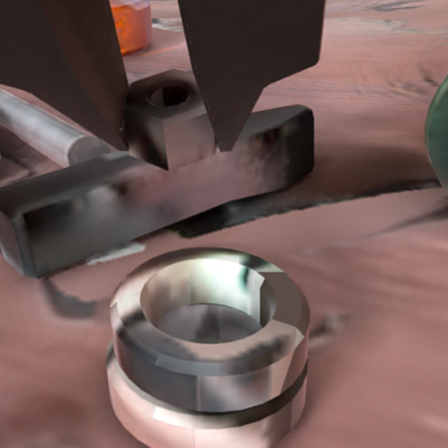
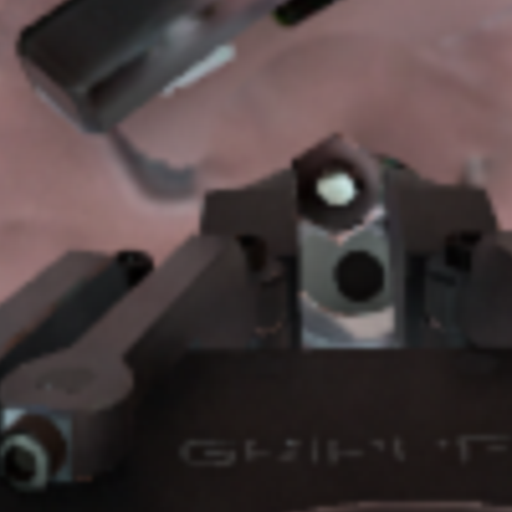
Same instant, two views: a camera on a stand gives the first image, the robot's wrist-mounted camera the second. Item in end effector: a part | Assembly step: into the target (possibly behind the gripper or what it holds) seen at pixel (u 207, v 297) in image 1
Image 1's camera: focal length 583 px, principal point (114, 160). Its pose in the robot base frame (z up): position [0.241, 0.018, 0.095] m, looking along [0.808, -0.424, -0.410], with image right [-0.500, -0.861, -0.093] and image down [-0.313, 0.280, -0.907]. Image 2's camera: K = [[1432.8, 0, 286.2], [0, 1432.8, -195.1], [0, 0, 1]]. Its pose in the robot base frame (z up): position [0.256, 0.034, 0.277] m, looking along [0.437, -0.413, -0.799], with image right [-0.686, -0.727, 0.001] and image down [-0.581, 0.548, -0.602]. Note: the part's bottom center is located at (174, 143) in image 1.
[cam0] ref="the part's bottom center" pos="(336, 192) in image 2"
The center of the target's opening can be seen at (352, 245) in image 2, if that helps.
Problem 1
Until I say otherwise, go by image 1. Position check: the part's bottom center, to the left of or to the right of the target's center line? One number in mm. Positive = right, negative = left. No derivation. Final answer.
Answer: -4.5
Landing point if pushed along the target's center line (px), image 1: (183, 307)
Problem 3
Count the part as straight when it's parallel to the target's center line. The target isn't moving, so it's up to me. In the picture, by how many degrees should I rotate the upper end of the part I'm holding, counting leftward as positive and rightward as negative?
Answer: -2°
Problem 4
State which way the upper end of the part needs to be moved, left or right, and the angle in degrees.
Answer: Right, 2 degrees
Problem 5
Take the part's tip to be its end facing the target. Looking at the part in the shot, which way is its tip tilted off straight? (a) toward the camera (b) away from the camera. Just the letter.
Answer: b
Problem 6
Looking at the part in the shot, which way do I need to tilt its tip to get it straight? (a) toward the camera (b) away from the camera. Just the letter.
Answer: a
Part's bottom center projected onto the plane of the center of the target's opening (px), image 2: (330, 265)
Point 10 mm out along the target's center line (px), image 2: (355, 224)
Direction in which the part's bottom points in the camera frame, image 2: [0.01, 0.37, 0.93]
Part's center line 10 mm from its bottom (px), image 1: (168, 92)
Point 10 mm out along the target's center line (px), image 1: (205, 253)
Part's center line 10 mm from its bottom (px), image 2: (337, 184)
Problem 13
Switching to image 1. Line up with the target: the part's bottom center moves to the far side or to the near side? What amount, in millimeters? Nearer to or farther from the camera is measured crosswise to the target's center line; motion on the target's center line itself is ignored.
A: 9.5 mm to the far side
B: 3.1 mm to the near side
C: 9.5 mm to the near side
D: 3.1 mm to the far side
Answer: D
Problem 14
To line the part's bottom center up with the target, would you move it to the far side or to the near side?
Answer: Far side
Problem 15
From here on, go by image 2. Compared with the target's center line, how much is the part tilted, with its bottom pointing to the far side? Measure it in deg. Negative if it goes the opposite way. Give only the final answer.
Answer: +15
